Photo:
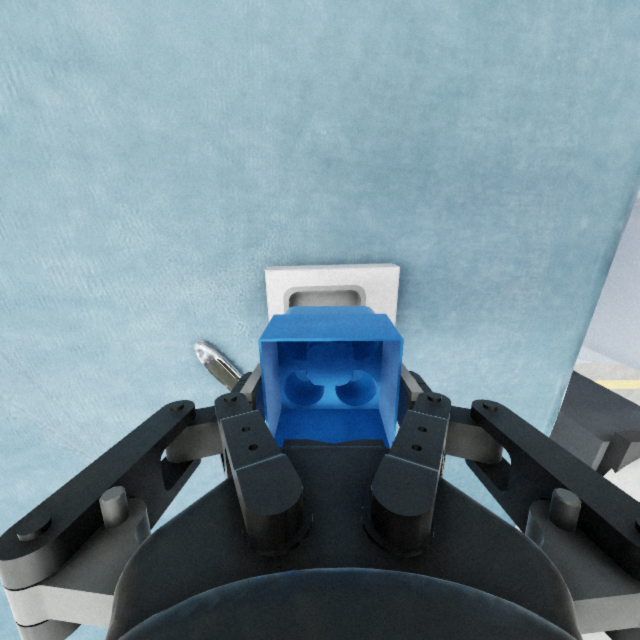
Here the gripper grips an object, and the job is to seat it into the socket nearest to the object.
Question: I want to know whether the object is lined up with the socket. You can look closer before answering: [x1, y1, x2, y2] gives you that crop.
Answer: [240, 260, 420, 440]
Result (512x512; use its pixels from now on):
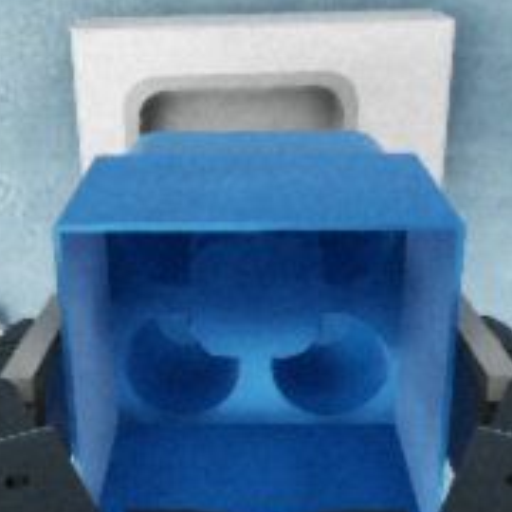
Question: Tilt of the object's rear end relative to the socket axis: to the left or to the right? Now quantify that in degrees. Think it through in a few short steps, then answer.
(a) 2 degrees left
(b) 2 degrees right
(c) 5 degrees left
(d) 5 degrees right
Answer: Leading end at [254, 253]
50 mm back along its center line: [257, 375]
If it were straight, that would be at [286, 378]
The difference has a component of 27.5 px to the left
At about 5.84 px/mm, that's 27.5 / 5.84 = 4.7 mm
Its rear end leans asin(4.7 / 50) = 5° that way, so its leading end points to the right
So: c
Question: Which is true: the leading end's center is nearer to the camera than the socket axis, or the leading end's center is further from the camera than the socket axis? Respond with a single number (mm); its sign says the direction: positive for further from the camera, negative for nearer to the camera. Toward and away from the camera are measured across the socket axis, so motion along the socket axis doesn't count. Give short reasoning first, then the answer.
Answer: Leading end at [254, 253], socket at [242, 185]
Gap along the axis ≈ 59.0 mm
Pushed straight in, it lands at [232, 169]
Its miss has a component of 17.9 px nearer to the camera
Scale that way ≈ 3.1 px/mm
Offset = 17.9 / 3.1 = 5.8 mm
So: -5.8
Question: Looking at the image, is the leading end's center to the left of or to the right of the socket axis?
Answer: left
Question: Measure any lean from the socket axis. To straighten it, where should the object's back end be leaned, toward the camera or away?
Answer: It should be leaned away from the camera.
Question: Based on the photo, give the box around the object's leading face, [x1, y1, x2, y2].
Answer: [119, 129, 389, 364]
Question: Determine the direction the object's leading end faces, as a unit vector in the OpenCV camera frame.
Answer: [0.02, -0.32, 0.95]
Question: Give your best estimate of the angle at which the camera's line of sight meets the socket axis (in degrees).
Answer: 21
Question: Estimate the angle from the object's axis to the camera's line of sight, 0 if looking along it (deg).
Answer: 25
